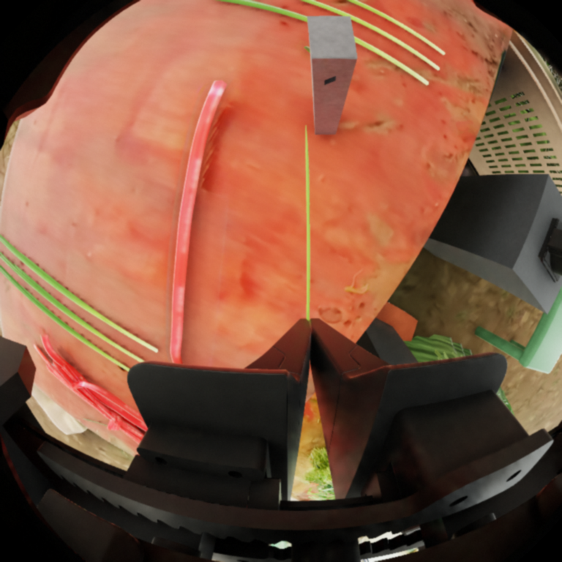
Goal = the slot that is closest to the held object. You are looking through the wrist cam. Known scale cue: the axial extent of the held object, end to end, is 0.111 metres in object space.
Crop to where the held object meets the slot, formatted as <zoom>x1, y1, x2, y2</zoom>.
<zoom>210, 50, 390, 230</zoom>
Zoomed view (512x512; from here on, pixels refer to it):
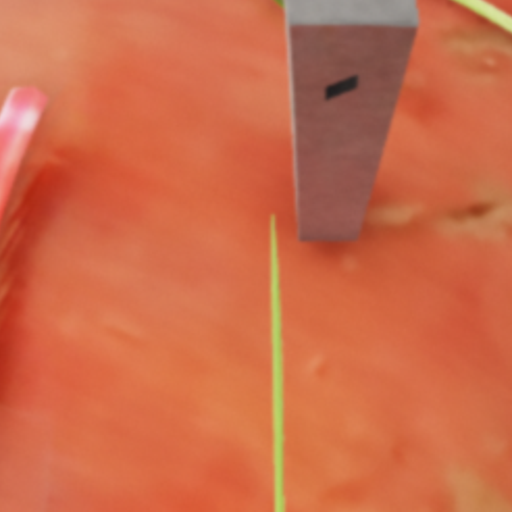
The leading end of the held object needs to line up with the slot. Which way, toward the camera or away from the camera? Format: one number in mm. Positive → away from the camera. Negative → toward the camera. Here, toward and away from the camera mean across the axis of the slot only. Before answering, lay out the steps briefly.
Leading end at (272, 214), slot at (341, 87)
Gap along the axis ≈ 22.5 mm
Pushed straight in, it lands at (264, 84)
Its miss has a component of 5.3 px toward the camera
Scale that way ≈ 2.76 px/mm
Offset = 5.3 / 2.76 = 1.9 mm
Final answer: 1.9
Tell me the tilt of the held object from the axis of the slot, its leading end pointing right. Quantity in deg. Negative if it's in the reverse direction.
0
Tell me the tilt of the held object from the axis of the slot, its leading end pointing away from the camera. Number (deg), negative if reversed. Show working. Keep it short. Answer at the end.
If it were straight, the held object would be seen about 73° from end-on
It's seen about 65° from end-on
Its back end leans 73 - 65 = 8° toward the camera, so its leading end points away from the camera
Final answer: 8
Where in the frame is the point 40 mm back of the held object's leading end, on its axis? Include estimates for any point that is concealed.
(279, 478)
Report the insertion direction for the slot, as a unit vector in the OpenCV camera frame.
[-0.04, -0.95, -0.31]
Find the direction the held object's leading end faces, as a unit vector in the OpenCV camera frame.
[-0.01, -0.98, -0.18]
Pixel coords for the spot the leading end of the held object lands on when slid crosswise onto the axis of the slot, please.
(351, 216)
